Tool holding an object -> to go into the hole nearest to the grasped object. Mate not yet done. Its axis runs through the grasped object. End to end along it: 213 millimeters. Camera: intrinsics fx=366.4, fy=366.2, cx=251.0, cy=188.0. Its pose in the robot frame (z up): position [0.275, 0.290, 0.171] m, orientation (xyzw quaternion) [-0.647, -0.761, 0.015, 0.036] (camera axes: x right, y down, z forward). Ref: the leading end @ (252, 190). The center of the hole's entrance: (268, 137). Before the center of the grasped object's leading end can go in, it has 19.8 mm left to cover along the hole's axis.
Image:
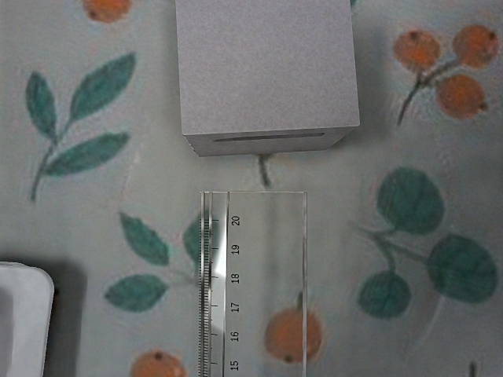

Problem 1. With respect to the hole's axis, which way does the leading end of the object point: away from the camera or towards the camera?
towards
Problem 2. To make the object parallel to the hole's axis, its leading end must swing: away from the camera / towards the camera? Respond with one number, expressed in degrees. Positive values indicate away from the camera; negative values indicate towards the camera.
3
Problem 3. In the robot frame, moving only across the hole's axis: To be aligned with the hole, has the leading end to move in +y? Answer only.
yes
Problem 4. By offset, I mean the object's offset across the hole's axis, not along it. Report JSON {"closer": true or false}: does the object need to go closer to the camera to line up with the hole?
{"closer": false}
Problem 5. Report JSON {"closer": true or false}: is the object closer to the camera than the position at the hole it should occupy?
{"closer": true}
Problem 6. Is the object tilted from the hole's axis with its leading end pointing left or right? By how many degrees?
4 degrees right
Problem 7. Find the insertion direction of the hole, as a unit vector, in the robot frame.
[-0.98, -0.22, 0.00]
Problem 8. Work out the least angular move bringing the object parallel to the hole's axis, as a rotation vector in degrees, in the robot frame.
[1, -3, 4]
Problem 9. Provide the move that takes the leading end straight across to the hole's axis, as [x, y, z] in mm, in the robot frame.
[-1.6, 7.2, -7.2]
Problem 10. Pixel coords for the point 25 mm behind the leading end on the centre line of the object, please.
(252, 262)
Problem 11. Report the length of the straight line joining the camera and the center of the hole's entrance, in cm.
13.7 cm
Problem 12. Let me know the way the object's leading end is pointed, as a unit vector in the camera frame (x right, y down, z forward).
[0.00, -1.00, 0.02]
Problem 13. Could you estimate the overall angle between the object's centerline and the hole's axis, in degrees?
5
